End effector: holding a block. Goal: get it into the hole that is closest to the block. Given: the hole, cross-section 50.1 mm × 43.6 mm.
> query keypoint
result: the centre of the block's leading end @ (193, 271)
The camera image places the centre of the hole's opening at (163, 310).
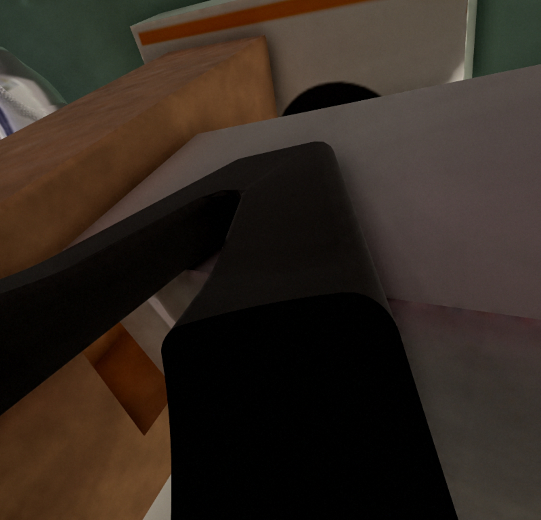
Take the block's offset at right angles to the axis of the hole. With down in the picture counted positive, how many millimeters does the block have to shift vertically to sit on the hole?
11 mm

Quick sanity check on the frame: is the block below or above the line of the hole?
Above

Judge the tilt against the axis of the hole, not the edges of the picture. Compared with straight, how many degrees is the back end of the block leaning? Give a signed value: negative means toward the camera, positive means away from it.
-11°

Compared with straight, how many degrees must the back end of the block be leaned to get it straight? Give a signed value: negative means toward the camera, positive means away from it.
+11°

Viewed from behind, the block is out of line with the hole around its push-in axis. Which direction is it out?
Counterclockwise

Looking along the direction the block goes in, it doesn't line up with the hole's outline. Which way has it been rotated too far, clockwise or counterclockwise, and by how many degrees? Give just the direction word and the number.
counterclockwise 3

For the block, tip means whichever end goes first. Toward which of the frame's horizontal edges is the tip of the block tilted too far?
Toward the bottom edge

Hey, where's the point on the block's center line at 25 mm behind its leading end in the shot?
(283, 280)

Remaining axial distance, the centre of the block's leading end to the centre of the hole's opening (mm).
7 mm

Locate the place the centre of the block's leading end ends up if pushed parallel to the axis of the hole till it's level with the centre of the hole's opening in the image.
(170, 266)

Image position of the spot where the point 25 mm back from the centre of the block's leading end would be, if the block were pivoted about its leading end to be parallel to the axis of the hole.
(292, 295)

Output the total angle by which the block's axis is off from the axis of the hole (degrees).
12
